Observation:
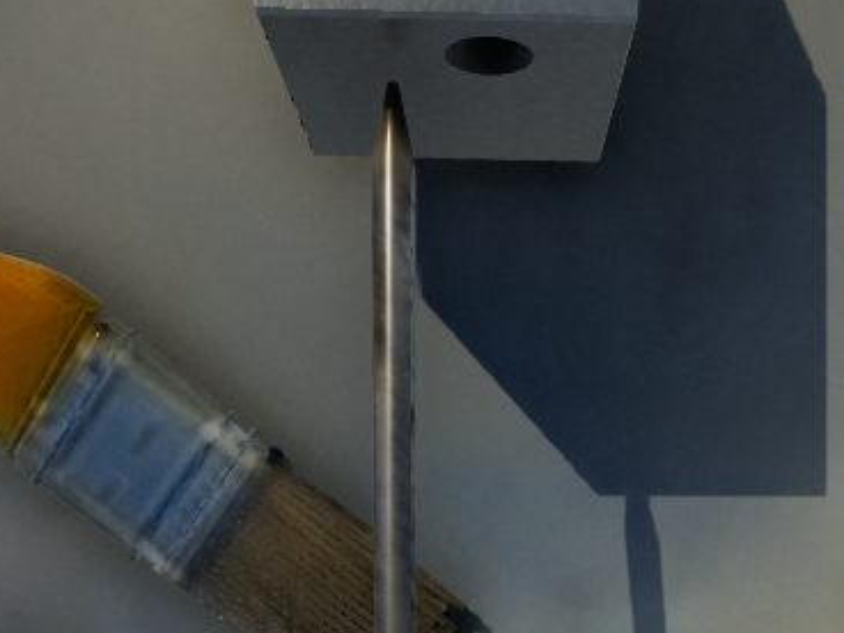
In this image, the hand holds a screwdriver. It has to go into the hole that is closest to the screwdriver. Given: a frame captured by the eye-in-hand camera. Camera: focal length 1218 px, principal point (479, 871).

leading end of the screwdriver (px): (392, 83)
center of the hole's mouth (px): (488, 56)
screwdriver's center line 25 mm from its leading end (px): (392, 341)
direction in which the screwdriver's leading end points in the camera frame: [0.02, -0.98, -0.21]
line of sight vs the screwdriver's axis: 69°
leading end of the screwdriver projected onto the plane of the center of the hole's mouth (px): (393, 61)
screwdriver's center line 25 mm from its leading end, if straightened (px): (391, 342)
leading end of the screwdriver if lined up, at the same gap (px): (488, 79)

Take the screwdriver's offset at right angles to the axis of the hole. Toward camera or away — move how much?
2 mm toward the camera.

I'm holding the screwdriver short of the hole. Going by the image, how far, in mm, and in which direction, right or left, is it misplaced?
10 mm, left

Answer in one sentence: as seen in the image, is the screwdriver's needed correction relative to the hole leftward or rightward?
Its needed correction is rightward.
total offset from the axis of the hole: 10 mm
